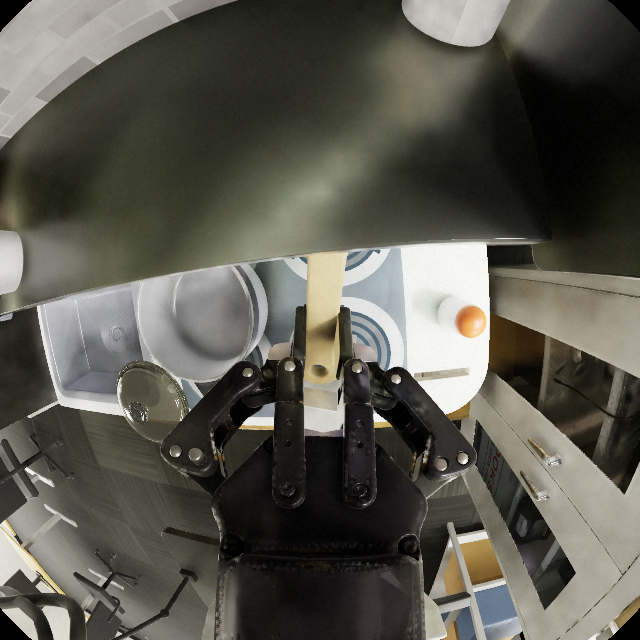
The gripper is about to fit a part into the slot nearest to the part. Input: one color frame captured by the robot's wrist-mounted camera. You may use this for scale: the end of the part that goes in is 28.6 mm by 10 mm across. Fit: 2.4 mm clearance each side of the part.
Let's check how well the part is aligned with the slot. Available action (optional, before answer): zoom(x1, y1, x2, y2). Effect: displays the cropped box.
zoom(260, 270, 430, 440)
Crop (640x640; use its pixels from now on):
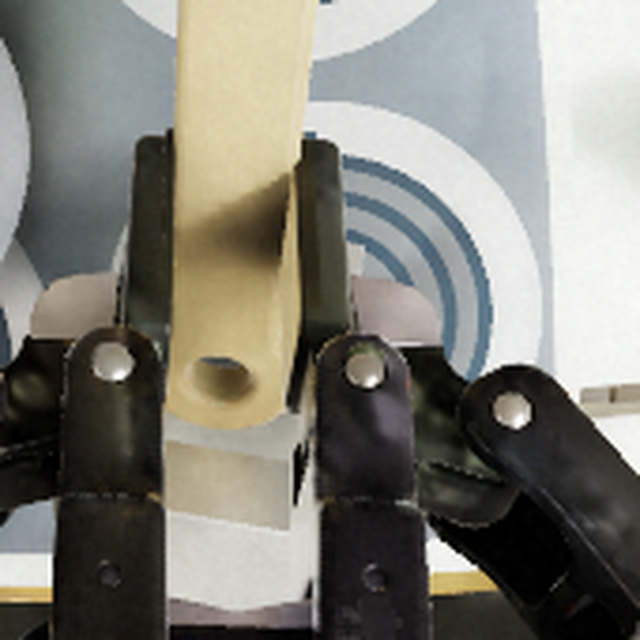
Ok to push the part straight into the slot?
Not yet. Twist the part 4° clockwise, as seen from its tail end. Then slide it straight in.
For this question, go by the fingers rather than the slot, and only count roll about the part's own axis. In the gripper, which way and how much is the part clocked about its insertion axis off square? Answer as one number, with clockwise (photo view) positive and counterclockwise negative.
6°
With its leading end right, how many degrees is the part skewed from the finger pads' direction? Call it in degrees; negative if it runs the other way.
1
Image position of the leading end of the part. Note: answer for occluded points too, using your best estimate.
x=217, y=412
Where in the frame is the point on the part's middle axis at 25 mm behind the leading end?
x=224, y=320
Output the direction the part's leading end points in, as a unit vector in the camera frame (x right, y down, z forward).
[-0.05, 0.78, 0.63]
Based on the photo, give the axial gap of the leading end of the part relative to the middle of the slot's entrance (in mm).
0.4 mm
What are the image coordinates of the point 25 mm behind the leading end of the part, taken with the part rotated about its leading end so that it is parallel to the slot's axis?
x=227, y=321
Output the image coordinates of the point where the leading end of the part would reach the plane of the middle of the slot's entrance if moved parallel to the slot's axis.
x=217, y=414
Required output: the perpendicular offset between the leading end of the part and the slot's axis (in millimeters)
0.8 mm
